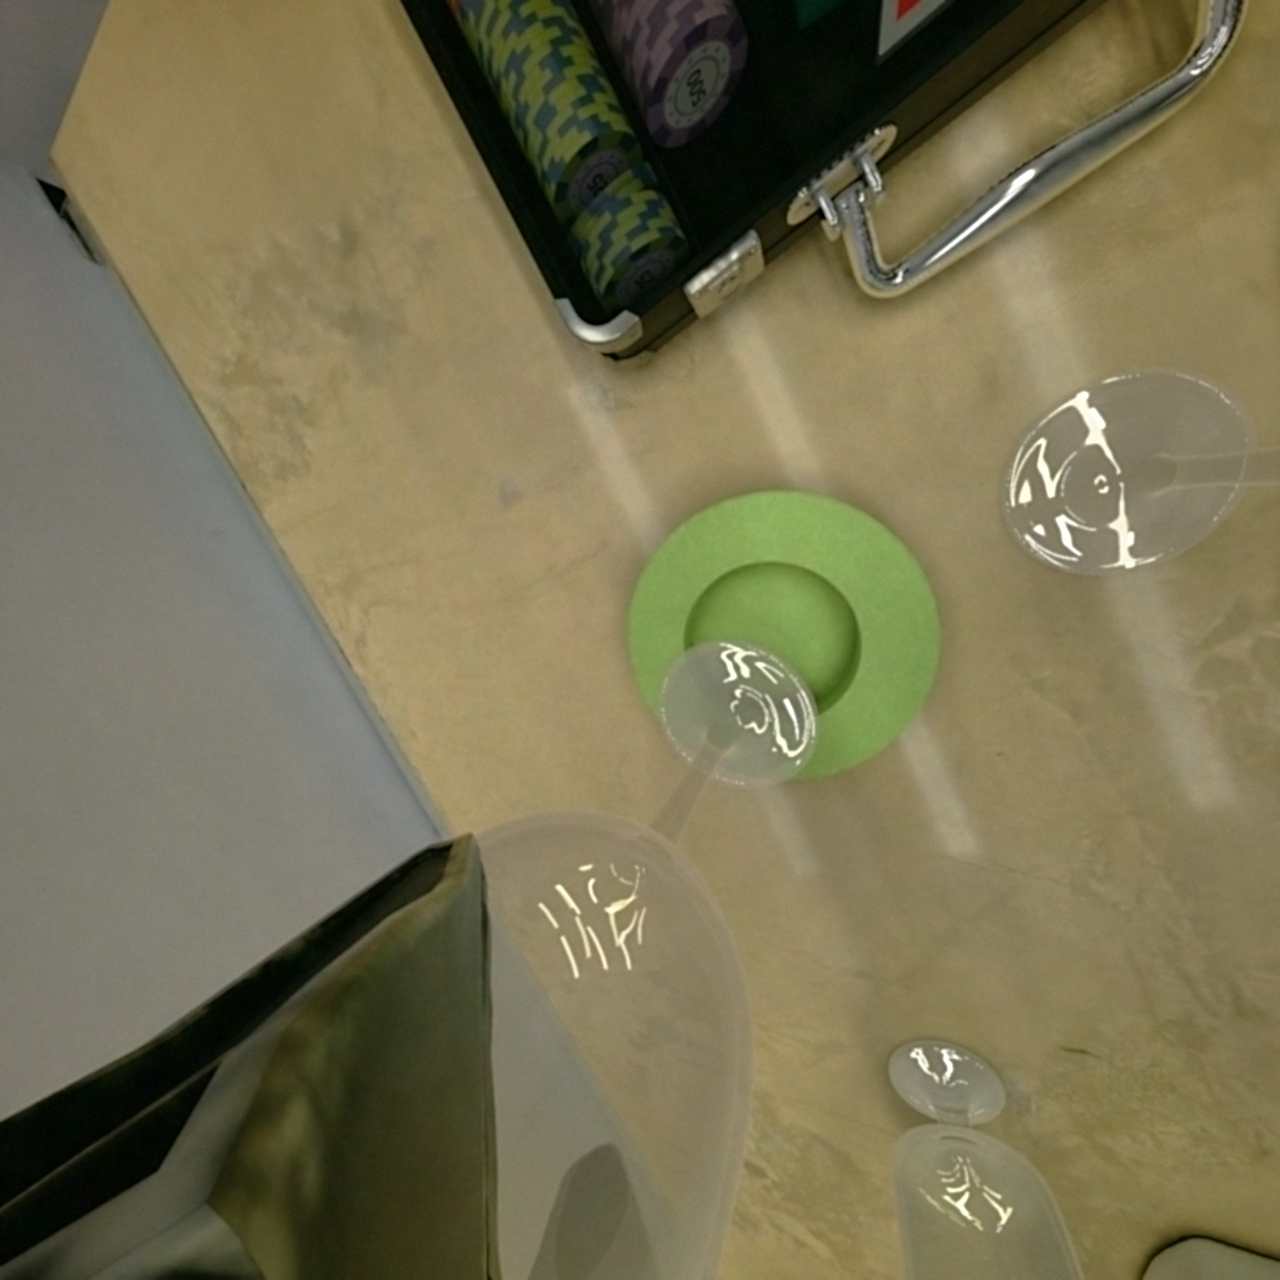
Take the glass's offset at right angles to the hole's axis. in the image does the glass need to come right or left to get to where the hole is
right
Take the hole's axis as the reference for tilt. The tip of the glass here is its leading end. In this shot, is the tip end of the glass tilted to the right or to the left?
It's tilted to the right.
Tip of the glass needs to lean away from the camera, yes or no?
Yes
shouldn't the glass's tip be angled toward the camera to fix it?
no
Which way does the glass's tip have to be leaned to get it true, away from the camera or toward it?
Away
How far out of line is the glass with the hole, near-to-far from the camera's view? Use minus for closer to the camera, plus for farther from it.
+33.0 mm
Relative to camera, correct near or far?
Near
